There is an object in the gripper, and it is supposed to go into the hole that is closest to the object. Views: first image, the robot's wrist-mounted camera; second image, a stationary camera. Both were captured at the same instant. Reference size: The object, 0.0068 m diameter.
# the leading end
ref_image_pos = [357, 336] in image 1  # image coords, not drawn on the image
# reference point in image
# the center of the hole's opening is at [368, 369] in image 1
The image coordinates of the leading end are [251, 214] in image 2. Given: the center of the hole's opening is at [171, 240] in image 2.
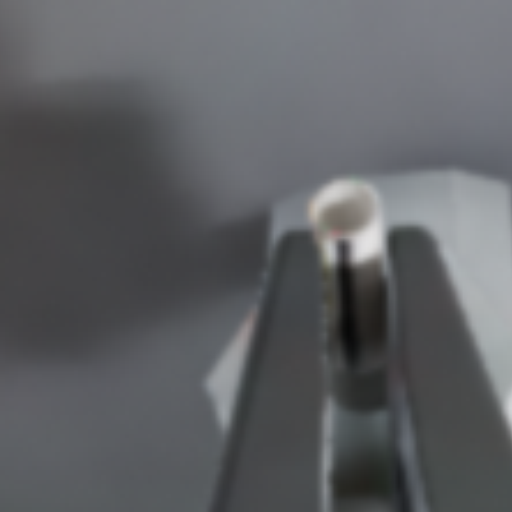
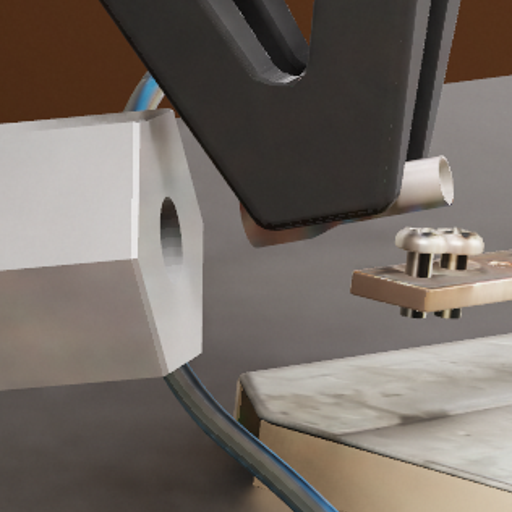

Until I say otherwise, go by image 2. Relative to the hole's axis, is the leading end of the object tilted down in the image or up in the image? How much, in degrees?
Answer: down, 5°
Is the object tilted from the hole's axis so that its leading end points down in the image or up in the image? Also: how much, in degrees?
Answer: down, 5°
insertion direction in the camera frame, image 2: [-0.98, 0.08, 0.19]
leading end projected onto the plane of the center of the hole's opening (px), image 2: [169, 222]
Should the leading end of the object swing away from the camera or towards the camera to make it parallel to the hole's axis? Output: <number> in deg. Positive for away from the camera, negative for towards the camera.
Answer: -5
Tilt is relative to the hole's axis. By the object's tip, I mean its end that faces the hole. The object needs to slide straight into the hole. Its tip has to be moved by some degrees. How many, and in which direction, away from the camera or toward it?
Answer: 5 degrees, toward the camera.
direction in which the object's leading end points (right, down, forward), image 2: [-0.95, 0.15, 0.28]
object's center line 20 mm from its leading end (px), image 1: [345, 212]
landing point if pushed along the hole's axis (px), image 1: [369, 387]
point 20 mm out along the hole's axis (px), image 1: [339, 239]
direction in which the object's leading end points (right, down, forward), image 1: [-0.05, 0.45, 0.89]
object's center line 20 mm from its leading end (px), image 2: [439, 181]
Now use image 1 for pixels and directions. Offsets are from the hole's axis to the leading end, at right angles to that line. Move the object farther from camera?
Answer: Yes
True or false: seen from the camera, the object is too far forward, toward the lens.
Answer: True
